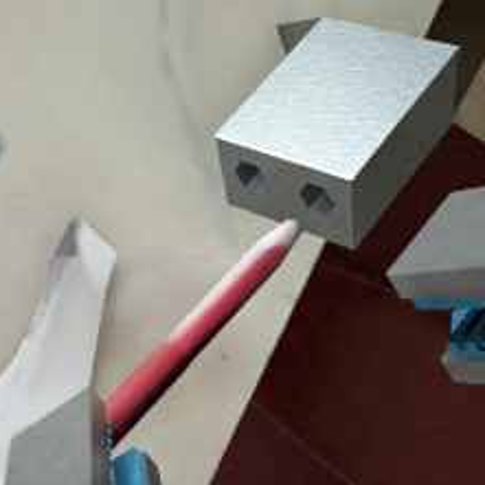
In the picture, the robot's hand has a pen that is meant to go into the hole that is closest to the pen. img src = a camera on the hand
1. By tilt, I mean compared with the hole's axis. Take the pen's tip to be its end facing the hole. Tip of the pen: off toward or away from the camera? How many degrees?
Toward, 2°

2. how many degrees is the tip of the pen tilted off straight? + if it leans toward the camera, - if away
+2°

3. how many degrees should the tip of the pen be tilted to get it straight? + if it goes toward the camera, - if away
-2°

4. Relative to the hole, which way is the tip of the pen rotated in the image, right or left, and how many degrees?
Right, 3 degrees

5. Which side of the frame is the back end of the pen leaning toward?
Left
